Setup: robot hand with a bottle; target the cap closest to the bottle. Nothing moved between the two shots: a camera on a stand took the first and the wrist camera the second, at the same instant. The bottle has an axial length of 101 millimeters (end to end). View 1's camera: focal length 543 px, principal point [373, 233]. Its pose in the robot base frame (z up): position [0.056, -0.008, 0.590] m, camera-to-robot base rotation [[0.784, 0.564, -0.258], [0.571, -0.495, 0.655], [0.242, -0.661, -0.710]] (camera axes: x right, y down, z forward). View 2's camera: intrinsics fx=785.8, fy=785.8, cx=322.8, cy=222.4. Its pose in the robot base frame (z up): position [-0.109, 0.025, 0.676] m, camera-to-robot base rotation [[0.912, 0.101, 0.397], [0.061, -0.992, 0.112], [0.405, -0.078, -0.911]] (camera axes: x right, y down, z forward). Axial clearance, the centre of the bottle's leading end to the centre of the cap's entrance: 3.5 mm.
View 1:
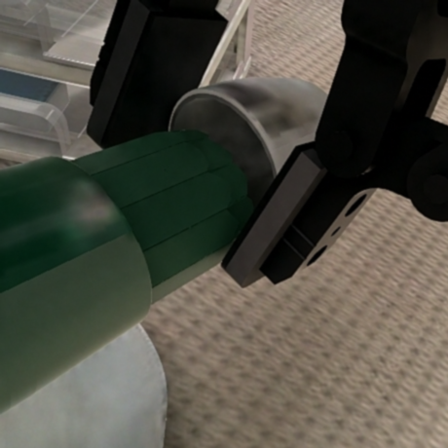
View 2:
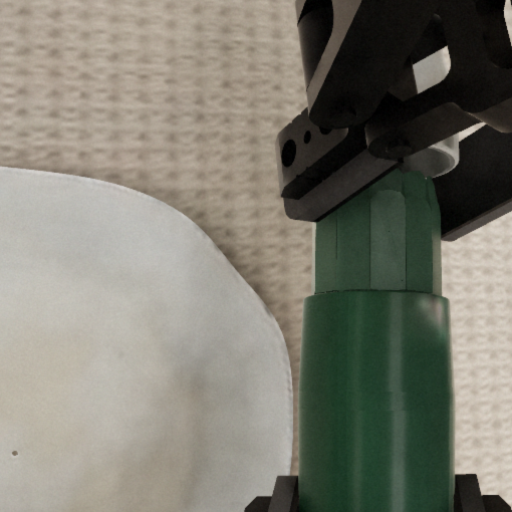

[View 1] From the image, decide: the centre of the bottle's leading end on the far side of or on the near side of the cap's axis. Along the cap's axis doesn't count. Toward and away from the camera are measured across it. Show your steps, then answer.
View 1: leading end at [209, 189], cap at [221, 169]
View 2: leading end at [375, 181], cap at [383, 163]
Let g be the gap along the axis, d the offset away from view 1's camera, and s the offset downward in view 1
s ≈ 3.0 mm
In view 1 it looks 4.7 mm out along the axis: 0.8 g + 0.6 d - 0.01 s = 4.7
In view 2 it looks -1.9 mm across the axis (right is positive): -0.93 d + 0.37 s = -1.9
Solving: g = 3.5 mm, d = 3.2 mm
Answer: Far side
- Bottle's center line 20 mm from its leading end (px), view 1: [138, 221]
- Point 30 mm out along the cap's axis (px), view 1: [111, 218]
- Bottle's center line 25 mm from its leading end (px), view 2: [375, 275]
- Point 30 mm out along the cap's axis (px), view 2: [383, 278]
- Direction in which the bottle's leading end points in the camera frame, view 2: [0.01, -0.98, 0.22]
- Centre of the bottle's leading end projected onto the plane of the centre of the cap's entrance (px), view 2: [375, 168]
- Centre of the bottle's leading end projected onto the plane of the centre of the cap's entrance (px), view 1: [220, 184]
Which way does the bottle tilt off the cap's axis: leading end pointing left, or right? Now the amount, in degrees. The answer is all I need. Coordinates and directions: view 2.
0 degrees
